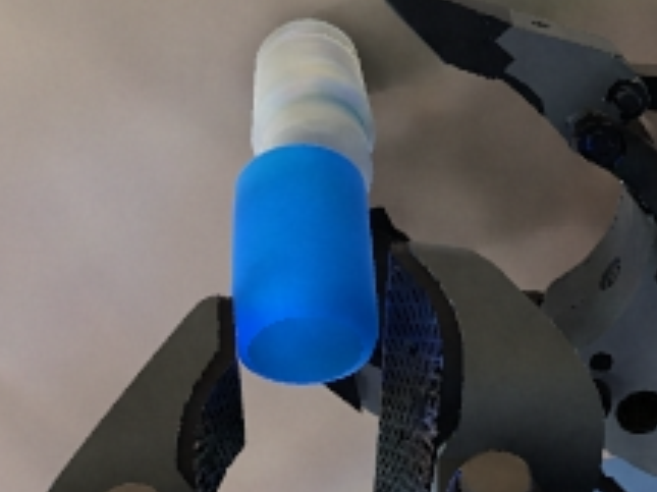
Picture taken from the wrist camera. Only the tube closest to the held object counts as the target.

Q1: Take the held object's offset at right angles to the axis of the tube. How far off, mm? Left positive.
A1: 3.4 mm
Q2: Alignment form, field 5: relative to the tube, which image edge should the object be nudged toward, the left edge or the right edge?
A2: Right edge
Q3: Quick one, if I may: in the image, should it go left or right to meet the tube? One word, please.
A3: right
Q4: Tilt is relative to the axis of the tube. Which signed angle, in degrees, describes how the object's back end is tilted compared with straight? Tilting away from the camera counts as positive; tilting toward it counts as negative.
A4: +14.0°
